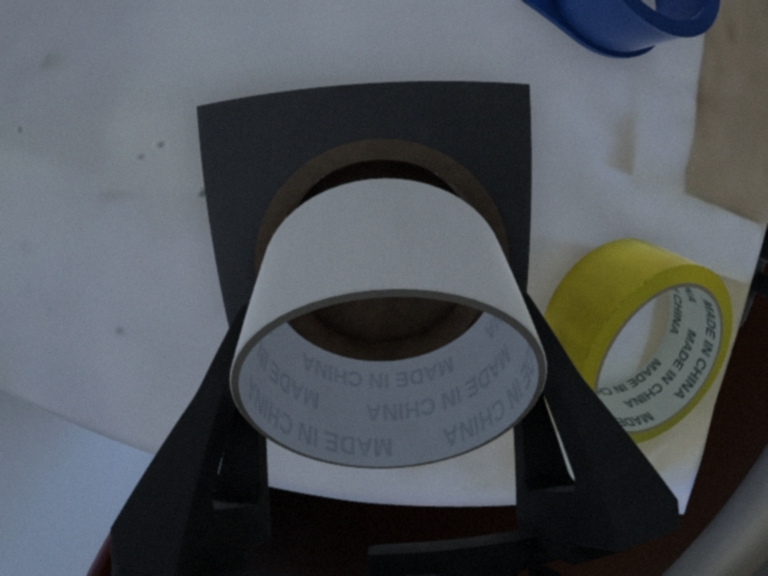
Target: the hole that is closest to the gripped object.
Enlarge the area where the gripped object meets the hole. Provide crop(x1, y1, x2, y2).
crop(180, 50, 570, 440)
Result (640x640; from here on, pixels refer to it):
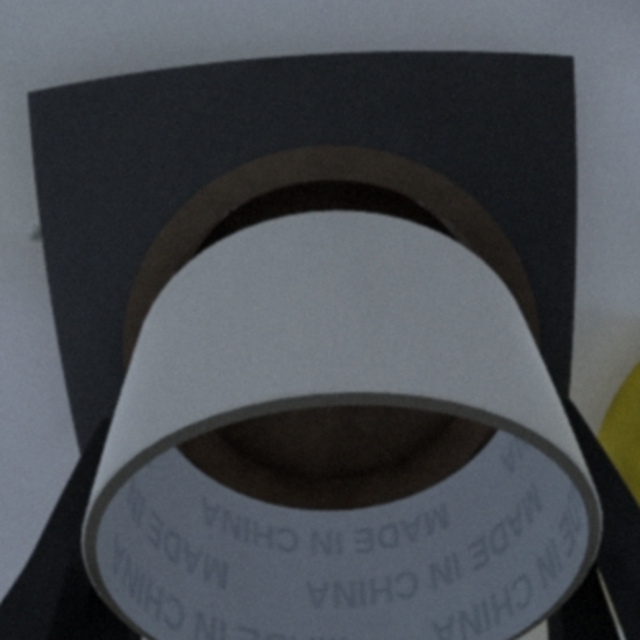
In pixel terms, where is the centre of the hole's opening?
(332,364)
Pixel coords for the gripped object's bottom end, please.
(334,393)
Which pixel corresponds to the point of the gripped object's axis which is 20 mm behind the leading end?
(338,467)
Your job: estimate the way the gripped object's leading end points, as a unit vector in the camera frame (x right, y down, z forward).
[-0.04, -0.66, 0.75]
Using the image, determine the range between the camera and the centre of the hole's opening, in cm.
14.7 cm
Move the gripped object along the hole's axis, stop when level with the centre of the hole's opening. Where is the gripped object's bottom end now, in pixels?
(332,367)
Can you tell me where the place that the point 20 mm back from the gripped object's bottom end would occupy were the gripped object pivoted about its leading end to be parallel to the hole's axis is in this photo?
(337,433)
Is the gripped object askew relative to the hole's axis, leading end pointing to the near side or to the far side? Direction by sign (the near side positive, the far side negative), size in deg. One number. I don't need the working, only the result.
+21
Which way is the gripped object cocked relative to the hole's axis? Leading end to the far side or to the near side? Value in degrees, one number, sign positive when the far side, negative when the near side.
-21
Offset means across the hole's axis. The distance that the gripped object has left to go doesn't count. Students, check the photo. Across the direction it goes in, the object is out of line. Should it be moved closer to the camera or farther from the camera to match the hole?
Closer
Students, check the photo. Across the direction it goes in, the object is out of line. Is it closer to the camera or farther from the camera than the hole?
Farther
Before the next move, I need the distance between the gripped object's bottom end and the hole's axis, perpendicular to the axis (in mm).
0.6
